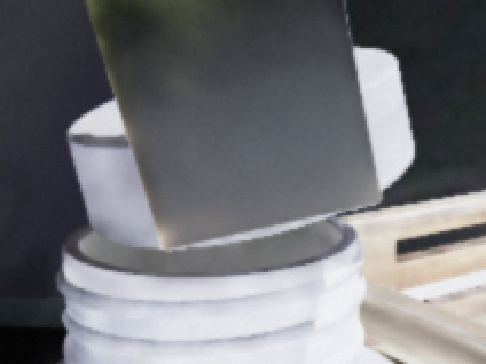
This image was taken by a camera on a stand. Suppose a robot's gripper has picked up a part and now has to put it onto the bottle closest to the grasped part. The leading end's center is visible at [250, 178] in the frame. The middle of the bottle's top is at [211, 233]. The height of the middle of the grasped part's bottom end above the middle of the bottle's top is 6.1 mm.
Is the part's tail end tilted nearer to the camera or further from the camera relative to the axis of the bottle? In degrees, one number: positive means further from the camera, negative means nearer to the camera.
-6.9
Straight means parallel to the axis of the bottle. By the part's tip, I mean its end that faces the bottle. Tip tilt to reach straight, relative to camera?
6.9° toward the camera.
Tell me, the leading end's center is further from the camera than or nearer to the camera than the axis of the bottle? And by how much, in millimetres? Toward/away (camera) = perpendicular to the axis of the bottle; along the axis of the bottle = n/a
Further, 2.9 mm
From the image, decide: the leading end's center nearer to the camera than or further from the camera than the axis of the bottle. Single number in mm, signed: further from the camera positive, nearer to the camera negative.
2.9
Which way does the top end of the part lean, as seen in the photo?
Left
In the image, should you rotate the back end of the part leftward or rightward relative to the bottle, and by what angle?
Rightward, 11.3°
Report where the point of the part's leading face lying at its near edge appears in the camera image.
[261, 237]
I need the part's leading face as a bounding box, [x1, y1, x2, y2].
[90, 125, 415, 249]
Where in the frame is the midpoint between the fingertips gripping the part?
[268, 161]
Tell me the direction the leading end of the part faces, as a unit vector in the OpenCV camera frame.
[0.22, 0.93, 0.31]
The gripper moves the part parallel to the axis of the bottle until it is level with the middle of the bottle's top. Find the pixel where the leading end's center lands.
[251, 226]
